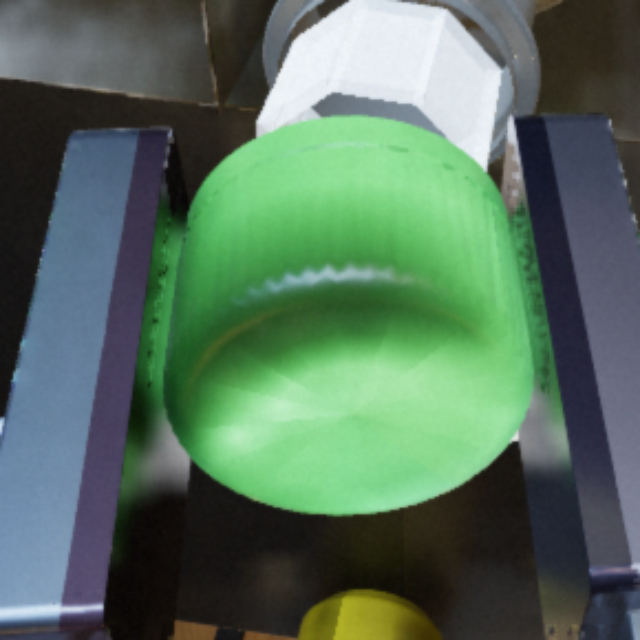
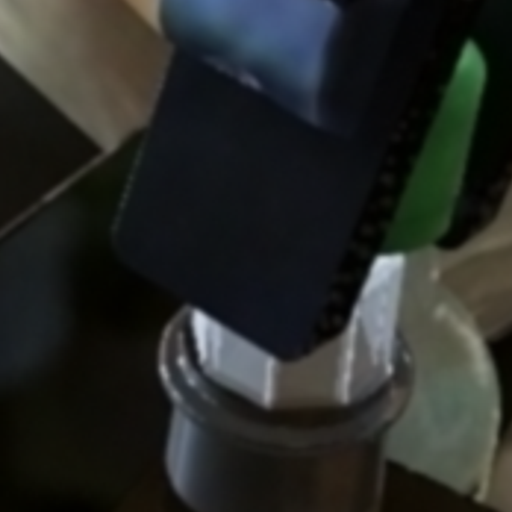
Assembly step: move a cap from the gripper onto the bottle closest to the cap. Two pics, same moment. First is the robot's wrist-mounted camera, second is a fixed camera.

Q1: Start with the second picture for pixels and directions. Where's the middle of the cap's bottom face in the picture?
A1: (318, 194)
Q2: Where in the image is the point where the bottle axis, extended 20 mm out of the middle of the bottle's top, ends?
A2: (318, 68)
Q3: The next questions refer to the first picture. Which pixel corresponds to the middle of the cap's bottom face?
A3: (349, 243)
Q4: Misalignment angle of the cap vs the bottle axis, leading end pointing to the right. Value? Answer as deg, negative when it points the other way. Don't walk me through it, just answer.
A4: -12
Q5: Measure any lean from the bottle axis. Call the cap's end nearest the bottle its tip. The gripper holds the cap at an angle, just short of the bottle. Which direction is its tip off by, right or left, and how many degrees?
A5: Left, 12 degrees
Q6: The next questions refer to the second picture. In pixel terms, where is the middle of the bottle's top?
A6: (300, 240)
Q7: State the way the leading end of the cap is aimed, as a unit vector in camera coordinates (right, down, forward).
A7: [-0.15, 0.85, 0.50]
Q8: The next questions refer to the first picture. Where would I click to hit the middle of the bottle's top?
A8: (368, 178)
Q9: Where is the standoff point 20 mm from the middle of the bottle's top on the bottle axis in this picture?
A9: (312, 359)
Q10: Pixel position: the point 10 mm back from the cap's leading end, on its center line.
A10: (350, 337)
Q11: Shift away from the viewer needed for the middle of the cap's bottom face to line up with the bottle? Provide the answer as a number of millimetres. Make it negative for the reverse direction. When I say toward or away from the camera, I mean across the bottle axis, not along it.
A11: -1.6
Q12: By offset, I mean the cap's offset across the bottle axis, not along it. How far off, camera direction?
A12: 1.6 mm too far from the camera.
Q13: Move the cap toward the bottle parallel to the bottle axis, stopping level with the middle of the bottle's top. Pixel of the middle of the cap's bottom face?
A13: (365, 192)
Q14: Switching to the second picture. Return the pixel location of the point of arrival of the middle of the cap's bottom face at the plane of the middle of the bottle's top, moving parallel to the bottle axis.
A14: (312, 248)
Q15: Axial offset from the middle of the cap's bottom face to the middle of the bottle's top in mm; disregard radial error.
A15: 6.5 mm
